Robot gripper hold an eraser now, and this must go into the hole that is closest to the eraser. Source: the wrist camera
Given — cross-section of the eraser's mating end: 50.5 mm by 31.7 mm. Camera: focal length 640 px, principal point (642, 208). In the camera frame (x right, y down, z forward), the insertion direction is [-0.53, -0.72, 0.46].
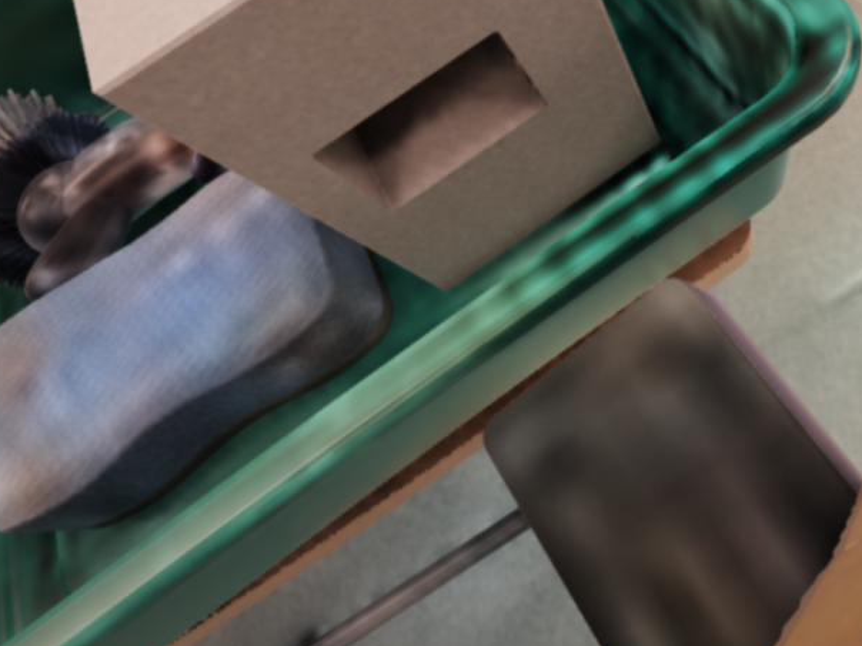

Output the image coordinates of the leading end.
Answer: (600, 350)
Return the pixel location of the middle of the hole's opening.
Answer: (441, 128)
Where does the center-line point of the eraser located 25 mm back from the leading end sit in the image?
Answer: (670, 453)
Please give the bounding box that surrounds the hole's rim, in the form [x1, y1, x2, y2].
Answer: [310, 29, 548, 212]
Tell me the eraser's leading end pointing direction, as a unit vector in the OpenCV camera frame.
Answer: [-0.58, -0.74, 0.34]
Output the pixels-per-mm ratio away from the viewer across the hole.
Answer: 2.8
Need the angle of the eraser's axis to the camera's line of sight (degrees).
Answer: 78
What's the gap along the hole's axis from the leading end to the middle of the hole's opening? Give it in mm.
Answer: 69.3 mm
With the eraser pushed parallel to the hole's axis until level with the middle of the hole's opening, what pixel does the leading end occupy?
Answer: (468, 132)
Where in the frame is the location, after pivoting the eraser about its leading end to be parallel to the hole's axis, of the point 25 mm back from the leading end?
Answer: (664, 456)
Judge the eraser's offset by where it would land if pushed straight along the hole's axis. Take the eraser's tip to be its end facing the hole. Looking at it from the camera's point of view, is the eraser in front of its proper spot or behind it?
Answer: behind
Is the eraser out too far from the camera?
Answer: Yes
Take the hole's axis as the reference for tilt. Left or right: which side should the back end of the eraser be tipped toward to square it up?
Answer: Left
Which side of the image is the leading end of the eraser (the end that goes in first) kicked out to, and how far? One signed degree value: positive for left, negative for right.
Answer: 3°
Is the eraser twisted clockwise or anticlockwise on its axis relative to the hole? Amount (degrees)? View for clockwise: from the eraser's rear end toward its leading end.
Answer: 9° anticlockwise
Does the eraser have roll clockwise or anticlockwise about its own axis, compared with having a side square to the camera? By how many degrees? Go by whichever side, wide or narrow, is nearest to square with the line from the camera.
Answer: 17° anticlockwise
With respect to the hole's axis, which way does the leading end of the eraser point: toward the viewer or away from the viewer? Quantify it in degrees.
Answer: 7° toward
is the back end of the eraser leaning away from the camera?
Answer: yes
